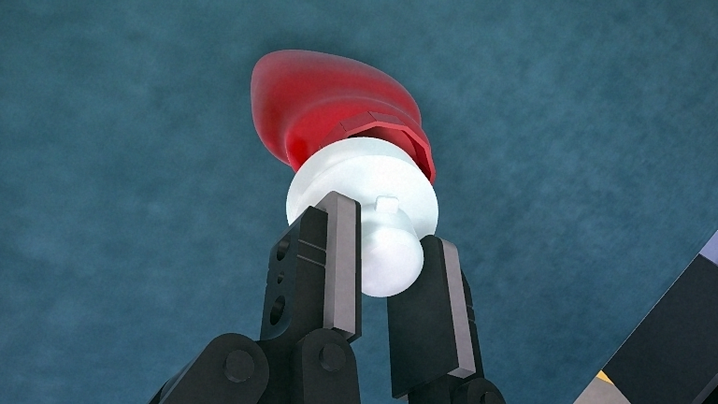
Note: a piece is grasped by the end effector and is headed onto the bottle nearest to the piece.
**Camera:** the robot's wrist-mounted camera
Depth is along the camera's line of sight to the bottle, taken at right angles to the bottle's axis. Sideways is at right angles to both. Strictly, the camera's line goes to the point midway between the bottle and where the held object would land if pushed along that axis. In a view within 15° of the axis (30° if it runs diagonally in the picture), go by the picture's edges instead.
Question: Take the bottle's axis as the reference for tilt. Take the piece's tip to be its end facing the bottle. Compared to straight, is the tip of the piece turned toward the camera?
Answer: Yes
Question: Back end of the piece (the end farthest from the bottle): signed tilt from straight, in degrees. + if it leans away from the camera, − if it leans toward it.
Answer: 6.6°
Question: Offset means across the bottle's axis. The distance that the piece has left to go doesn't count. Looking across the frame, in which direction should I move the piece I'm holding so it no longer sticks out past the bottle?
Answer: To the right.
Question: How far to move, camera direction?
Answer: 1.0 mm toward the camera.
